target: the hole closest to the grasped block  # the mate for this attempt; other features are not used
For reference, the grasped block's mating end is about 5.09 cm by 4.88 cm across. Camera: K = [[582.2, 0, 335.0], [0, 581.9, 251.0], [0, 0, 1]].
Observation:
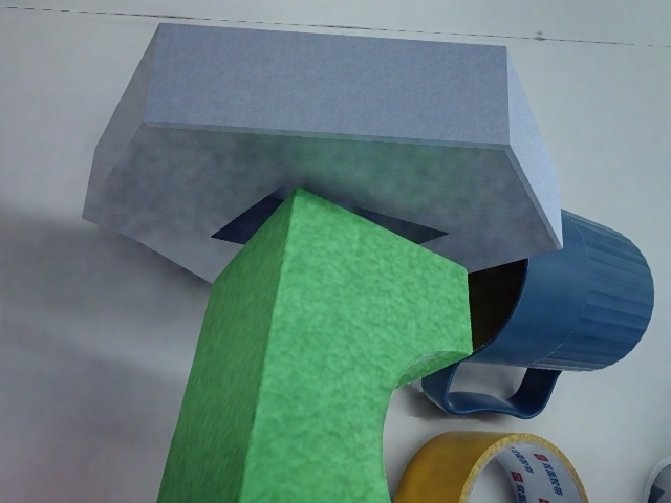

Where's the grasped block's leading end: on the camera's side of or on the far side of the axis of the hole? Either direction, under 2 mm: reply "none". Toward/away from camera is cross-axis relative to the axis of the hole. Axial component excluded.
Camera's side

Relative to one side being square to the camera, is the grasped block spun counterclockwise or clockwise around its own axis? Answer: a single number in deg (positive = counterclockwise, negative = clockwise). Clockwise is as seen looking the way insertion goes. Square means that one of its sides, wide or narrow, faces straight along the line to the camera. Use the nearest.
-29

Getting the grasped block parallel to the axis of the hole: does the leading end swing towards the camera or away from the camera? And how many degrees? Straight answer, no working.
19 degrees towards

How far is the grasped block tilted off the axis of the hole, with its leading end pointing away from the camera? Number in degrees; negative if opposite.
19

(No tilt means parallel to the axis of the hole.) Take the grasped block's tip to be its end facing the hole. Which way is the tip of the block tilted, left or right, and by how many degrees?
Right, 3 degrees

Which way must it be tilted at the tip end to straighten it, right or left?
left

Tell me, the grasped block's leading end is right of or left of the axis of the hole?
Right

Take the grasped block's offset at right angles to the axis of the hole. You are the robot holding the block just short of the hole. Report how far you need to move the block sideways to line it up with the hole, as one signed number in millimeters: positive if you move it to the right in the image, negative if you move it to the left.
-3.4 mm

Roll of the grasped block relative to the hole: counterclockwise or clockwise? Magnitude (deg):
1 degree counterclockwise

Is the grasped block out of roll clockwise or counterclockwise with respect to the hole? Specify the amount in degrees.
1 degree counterclockwise
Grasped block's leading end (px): (333, 272)
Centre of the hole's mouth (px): (323, 235)
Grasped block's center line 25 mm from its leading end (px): (323, 357)
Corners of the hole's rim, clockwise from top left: (207, 236), (282, 185), (450, 233), (351, 268)
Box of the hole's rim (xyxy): [207, 185, 450, 268]
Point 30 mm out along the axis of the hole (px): (316, 339)
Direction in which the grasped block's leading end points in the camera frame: [0.10, -0.80, 0.59]
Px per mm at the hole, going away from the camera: 1.1
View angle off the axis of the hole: 72 degrees
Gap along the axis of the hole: 13.0 mm
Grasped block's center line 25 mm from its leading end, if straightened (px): (328, 367)
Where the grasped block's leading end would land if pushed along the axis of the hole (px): (336, 226)
